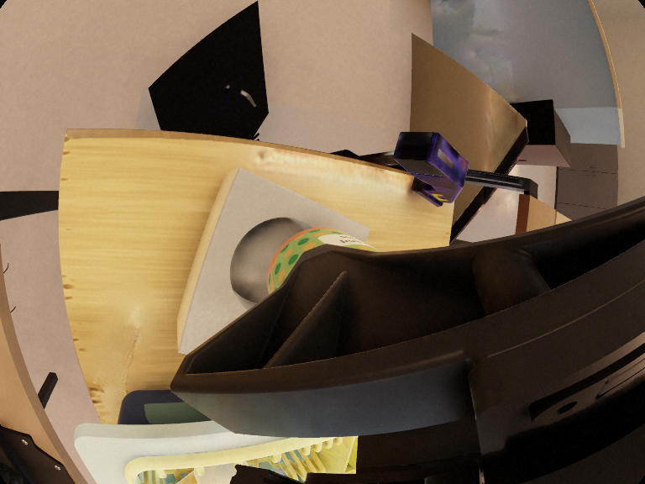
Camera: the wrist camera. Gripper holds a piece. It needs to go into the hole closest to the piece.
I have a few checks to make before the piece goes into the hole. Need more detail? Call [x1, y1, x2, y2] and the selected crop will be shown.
[170, 120, 420, 370]
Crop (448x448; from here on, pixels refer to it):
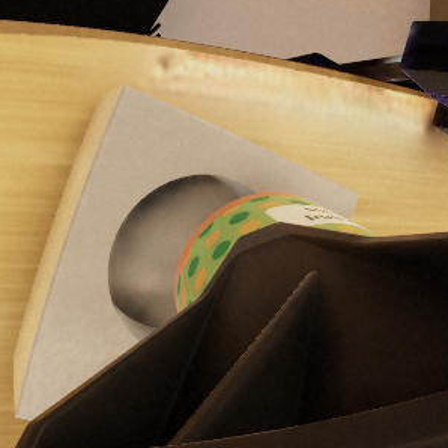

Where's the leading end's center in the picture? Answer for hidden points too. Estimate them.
(266, 282)

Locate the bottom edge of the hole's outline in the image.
(206, 356)

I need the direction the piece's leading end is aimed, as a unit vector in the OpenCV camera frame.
[-0.35, -0.26, 0.90]

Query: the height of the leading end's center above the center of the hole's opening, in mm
12.0

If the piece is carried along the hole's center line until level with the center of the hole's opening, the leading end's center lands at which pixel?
(250, 272)

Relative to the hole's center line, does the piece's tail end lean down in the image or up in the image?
Down

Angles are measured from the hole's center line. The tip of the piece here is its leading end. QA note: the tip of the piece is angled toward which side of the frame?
Right

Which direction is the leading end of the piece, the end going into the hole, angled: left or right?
right

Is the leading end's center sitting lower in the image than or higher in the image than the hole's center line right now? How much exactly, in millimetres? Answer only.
3.3 mm lower

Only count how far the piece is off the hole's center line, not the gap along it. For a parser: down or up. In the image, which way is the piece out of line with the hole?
down

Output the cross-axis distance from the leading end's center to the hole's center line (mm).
17.7

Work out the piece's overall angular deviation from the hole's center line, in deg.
9
